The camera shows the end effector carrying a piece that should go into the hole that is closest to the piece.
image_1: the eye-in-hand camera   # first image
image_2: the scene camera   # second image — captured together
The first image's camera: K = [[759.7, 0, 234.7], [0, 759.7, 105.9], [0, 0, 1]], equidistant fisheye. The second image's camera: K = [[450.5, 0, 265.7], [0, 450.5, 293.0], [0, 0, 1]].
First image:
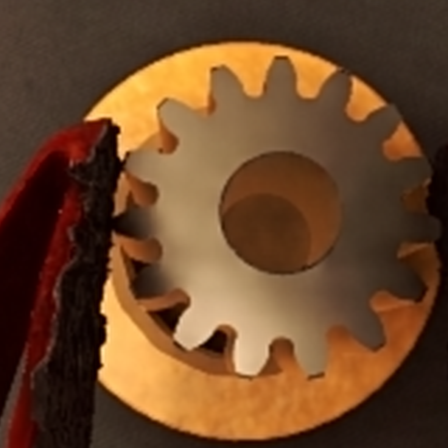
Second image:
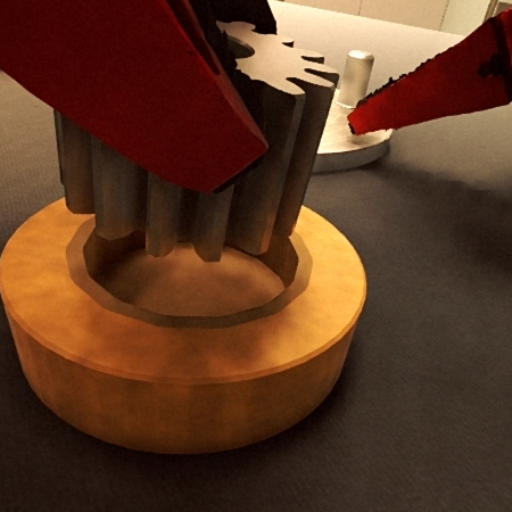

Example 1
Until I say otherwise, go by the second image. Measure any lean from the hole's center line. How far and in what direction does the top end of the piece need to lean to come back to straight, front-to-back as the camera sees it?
4° away from the camera
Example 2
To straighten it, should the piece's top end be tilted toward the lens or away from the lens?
Away from the lens, 4 degrees.
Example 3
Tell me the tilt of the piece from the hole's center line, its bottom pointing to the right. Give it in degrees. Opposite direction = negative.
-4
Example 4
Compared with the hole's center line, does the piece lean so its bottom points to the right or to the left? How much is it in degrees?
left, 4°
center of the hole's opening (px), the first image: (243, 237)
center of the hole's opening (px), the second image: (195, 248)
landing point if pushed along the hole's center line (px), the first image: (261, 246)
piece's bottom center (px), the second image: (187, 191)
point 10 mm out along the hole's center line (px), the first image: (243, 232)
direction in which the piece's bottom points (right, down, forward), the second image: [-0.20, 0.74, 0.64]
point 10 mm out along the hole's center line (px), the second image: (196, 204)
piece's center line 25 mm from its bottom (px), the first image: (282, 212)
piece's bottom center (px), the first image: (263, 240)
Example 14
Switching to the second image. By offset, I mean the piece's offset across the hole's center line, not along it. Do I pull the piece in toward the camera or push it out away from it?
Push it out away from the camera, 2.9 mm.
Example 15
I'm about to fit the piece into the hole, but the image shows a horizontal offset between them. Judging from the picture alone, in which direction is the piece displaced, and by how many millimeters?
Left, 1.9 mm.
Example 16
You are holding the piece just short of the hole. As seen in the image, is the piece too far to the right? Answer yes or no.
No
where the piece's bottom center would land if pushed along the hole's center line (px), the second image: (185, 255)
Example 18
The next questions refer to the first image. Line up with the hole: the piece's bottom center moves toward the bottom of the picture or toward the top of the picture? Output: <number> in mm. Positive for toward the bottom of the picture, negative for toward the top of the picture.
-1.6
